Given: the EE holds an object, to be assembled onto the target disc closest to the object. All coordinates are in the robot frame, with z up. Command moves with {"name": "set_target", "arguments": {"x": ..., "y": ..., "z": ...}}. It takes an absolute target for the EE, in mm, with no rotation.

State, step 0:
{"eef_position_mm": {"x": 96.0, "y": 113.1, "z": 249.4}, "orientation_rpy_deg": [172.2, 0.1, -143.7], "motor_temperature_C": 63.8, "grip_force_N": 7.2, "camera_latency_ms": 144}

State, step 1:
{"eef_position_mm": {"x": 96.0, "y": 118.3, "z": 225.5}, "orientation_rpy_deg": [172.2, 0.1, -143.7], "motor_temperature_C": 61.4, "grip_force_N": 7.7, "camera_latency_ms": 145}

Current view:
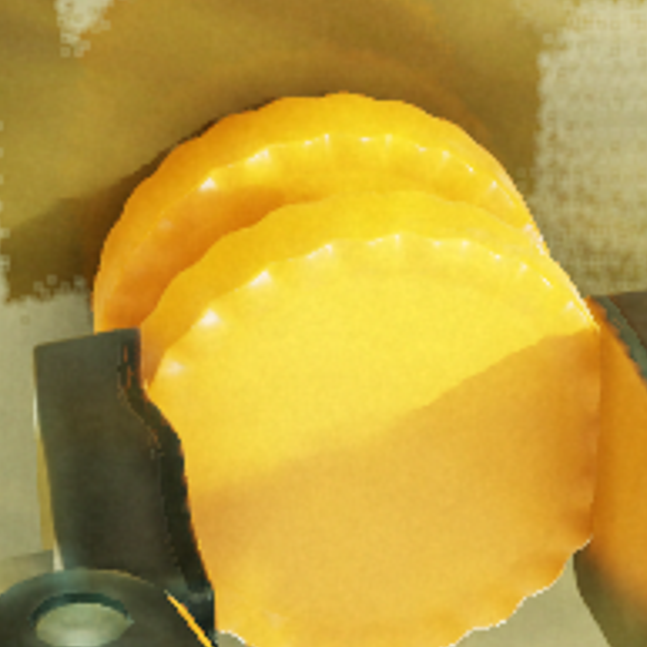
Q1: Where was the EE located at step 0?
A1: {"x": 96.0, "y": 113.1, "z": 249.4}

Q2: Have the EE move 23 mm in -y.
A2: {"name": "set_target", "arguments": {"x": 96.0, "y": 95.3, "z": 225.5}}
